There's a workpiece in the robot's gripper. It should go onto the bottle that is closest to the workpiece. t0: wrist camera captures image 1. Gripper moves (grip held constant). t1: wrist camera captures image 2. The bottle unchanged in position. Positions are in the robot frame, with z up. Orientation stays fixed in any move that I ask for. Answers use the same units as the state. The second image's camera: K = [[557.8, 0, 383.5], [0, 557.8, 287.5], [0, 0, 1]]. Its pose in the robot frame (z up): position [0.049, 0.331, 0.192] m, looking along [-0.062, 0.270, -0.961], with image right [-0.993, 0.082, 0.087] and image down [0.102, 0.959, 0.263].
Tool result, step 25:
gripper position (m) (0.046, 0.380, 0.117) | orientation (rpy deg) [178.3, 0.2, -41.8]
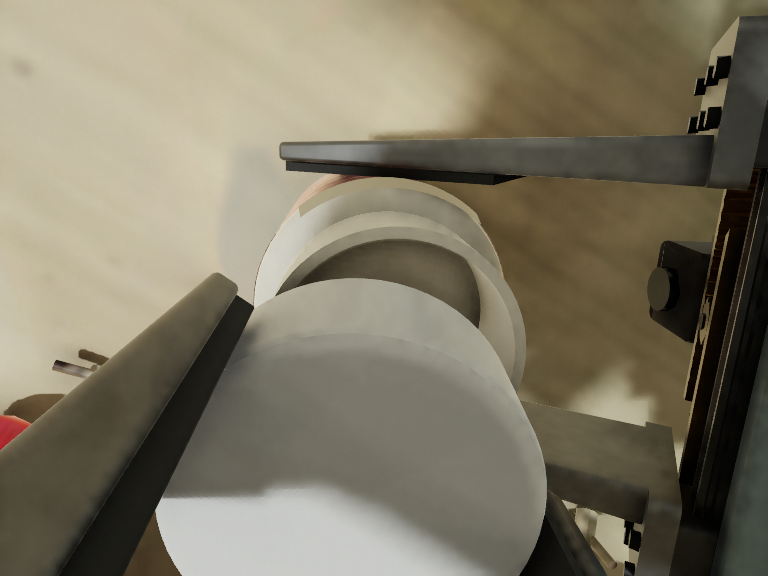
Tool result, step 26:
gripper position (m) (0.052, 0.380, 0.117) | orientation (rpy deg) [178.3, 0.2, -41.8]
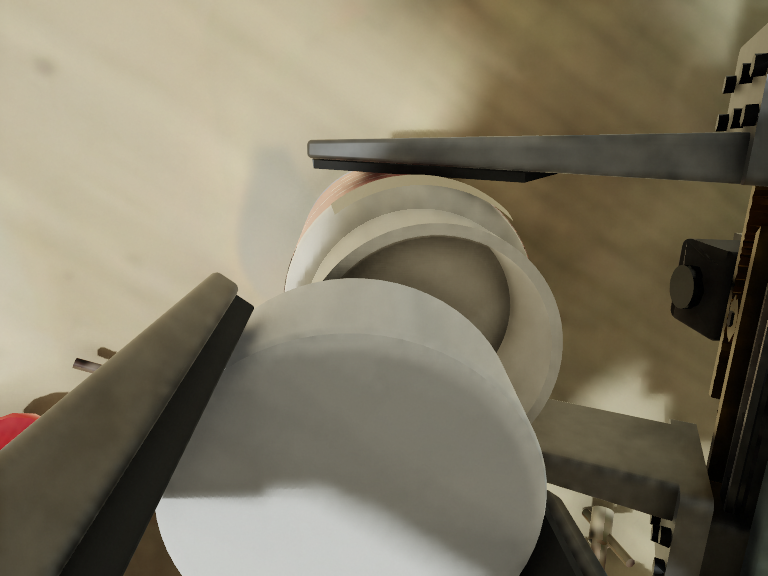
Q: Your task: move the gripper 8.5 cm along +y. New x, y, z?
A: (0.052, 0.465, 0.117)
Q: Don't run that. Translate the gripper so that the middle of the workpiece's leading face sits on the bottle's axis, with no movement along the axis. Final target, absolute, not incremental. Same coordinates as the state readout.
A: (0.038, 0.371, 0.117)
